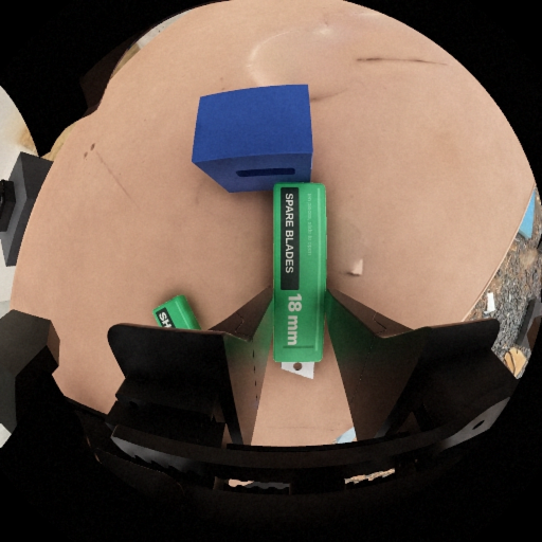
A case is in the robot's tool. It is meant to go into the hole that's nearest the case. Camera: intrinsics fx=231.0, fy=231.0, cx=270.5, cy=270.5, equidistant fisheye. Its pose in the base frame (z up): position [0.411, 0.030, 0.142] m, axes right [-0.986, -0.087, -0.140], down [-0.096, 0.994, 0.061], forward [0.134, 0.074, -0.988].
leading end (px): (299, 183)
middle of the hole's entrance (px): (265, 172)
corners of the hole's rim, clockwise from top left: (234, 171), (294, 167), (295, 174), (239, 177)
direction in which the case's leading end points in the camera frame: [0.00, -1.00, -0.05]
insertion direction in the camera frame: [0.00, -1.00, -0.06]
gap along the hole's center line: 1.1 mm
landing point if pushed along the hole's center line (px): (299, 182)
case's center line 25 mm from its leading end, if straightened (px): (299, 231)
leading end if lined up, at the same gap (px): (265, 174)
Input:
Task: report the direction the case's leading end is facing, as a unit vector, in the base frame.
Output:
[0.09, -1.00, -0.01]
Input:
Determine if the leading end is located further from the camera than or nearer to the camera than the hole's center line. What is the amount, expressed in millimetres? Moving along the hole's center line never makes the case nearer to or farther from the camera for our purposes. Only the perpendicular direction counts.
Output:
14.4 mm further
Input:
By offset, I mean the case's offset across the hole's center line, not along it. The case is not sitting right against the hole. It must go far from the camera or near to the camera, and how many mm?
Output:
Near to the camera, by 14.4 mm.
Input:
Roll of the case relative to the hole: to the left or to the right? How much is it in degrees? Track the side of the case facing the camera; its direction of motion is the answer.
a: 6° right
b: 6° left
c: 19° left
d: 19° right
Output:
a
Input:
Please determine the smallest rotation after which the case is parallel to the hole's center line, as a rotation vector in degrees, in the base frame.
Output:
[0, 0, 0]
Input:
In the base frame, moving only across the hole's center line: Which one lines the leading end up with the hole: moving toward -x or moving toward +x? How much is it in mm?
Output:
14.8 mm +x
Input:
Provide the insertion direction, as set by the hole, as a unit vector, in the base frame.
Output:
[0.09, -1.00, 0.00]
